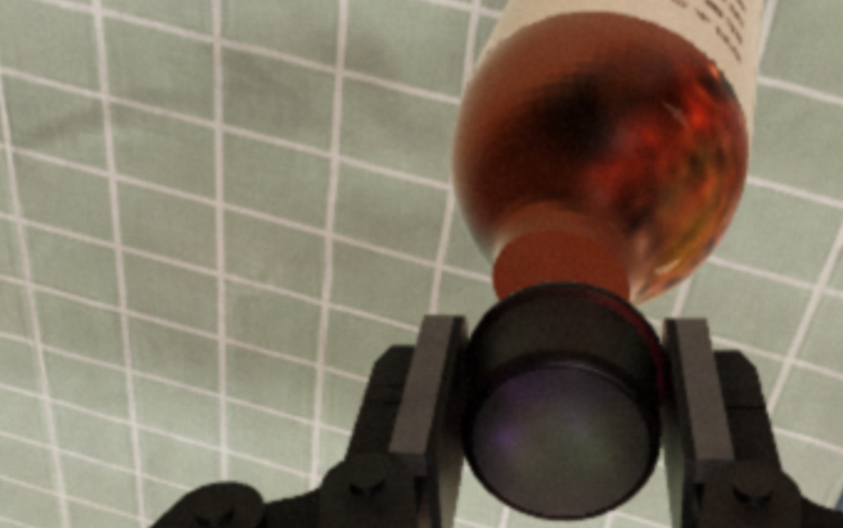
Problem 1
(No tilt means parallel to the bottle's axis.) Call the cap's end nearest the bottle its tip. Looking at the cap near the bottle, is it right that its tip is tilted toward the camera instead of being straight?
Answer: No

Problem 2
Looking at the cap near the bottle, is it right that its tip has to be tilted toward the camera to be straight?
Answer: Yes

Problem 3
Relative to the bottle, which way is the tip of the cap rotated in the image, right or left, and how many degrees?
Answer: Left, 5.2 degrees

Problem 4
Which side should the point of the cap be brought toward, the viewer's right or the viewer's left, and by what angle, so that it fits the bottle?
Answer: The viewer's right, 5.2°

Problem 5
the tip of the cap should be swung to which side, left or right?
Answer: right

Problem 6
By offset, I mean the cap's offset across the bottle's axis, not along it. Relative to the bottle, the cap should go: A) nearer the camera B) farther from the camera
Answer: B

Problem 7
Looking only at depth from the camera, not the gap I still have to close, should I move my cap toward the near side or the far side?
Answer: Toward the far side.

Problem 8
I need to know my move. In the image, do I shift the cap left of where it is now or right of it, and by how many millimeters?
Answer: Left of it, 4.6 mm

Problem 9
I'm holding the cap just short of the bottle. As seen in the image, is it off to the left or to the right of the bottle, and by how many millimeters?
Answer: To the right, 4.6 mm
